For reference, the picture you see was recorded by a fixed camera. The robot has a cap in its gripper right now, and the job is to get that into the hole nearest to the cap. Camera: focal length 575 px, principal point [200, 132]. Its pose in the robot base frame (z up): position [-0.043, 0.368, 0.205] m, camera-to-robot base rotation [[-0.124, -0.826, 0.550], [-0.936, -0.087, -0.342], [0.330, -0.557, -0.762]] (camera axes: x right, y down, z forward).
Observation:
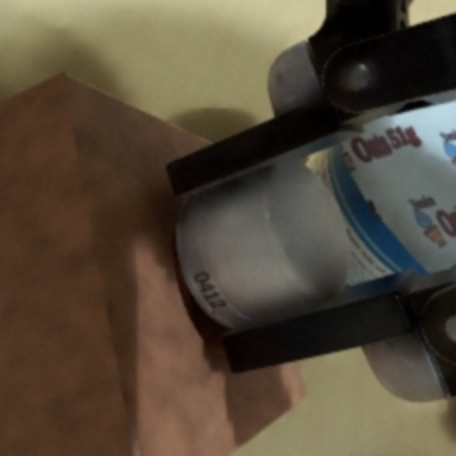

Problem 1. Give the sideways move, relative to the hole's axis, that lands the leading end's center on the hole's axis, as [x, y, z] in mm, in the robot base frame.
[-3.7, -1.1, -1.0]
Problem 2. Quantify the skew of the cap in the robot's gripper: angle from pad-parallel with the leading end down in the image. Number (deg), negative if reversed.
+0.1
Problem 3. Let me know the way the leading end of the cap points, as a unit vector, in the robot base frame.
[0.11, 0.45, -0.89]
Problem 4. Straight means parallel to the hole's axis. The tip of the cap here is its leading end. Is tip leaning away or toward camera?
away
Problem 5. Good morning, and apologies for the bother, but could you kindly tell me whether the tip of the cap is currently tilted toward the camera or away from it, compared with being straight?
Away
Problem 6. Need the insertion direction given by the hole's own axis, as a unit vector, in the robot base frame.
[0.00, 0.67, -0.74]
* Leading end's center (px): [226, 254]
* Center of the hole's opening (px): [209, 278]
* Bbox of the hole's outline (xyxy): [172, 209, 242, 354]
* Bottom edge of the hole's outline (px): [231, 352]
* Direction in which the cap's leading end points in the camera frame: [-0.72, 0.37, 0.58]
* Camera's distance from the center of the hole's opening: 13.5 cm
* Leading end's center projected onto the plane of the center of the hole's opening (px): [204, 261]
